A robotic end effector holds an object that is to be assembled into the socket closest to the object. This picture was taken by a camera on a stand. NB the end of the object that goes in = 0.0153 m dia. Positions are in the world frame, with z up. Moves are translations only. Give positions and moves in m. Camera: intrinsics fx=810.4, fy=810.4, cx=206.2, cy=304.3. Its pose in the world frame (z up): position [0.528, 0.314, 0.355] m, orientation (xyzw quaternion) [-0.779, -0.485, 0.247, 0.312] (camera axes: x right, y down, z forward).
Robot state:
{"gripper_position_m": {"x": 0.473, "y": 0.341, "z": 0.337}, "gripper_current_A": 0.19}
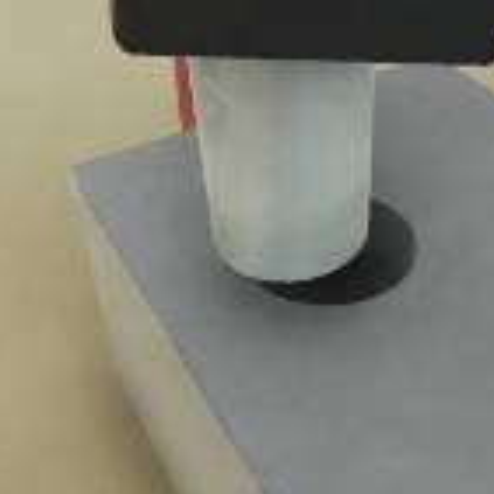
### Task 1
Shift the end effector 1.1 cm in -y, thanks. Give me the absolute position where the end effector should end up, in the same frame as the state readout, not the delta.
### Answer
{"x": 0.473, "y": 0.330, "z": 0.337}
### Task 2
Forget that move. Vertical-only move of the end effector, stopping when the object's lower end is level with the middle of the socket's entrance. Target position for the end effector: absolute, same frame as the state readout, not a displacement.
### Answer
{"x": 0.473, "y": 0.341, "z": 0.334}
